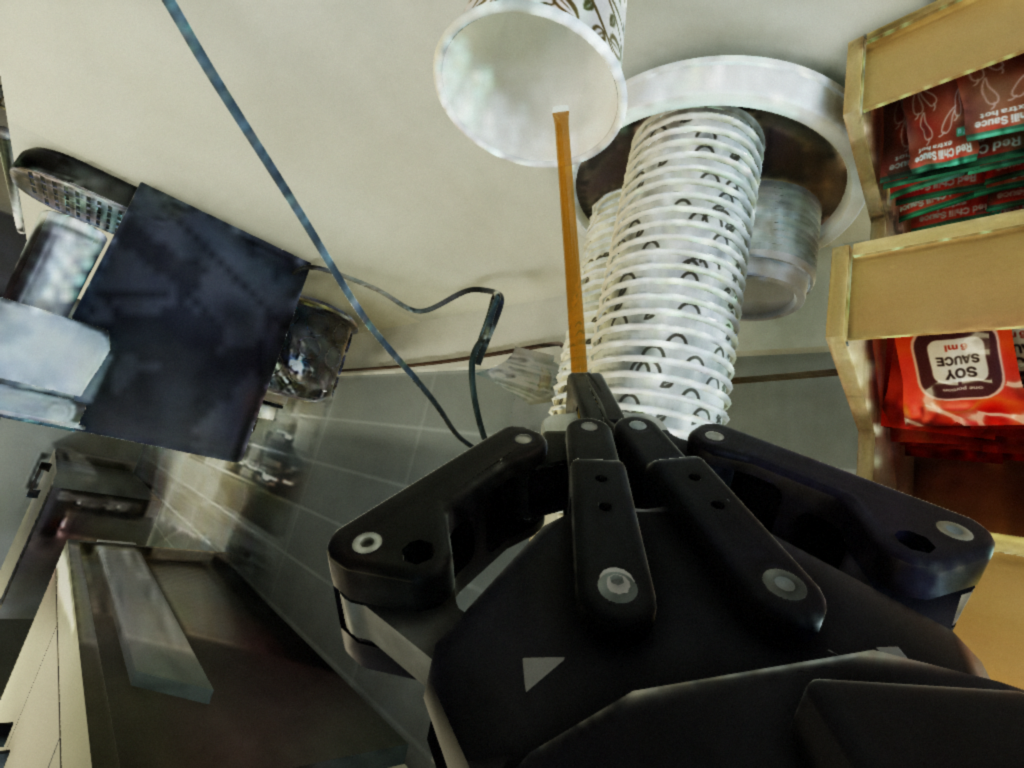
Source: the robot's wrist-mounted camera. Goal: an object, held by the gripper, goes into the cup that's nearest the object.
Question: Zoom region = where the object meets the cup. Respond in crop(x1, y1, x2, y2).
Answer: crop(350, 0, 790, 440)
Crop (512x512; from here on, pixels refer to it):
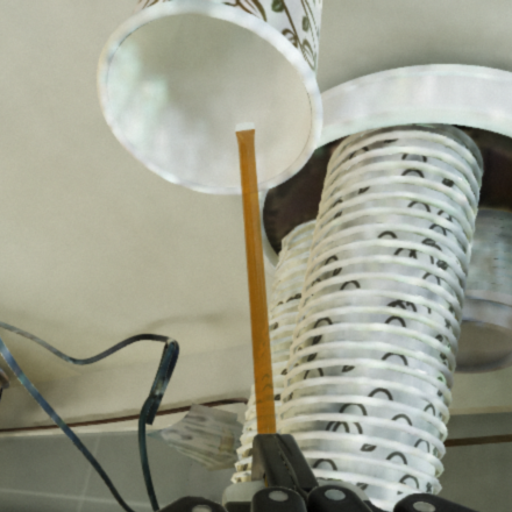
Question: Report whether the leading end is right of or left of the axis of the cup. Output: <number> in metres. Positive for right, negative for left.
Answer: 0.0145
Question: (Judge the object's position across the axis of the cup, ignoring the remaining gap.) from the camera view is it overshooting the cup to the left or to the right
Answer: to the right
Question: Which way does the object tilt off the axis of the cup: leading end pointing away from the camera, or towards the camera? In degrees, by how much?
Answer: Away, 5°
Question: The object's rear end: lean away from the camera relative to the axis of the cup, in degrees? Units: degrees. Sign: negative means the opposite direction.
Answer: -5
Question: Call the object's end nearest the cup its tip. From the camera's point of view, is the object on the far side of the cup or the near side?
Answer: The near side
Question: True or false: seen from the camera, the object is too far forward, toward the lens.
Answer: True
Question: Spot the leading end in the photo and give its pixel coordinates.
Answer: [244, 122]
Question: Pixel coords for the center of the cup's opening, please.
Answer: [206, 119]
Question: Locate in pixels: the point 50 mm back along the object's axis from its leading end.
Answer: [252, 234]
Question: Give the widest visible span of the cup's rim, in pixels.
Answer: 215 px
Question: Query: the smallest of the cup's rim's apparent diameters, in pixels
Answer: 166 px
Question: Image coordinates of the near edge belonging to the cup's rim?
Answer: [227, 21]
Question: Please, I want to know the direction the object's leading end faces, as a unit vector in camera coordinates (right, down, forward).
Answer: [-0.03, -0.96, 0.28]
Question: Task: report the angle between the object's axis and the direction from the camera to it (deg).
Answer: 44°
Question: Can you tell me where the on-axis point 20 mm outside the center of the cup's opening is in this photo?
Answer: [195, 161]
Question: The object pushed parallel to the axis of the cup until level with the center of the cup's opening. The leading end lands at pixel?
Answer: [246, 114]
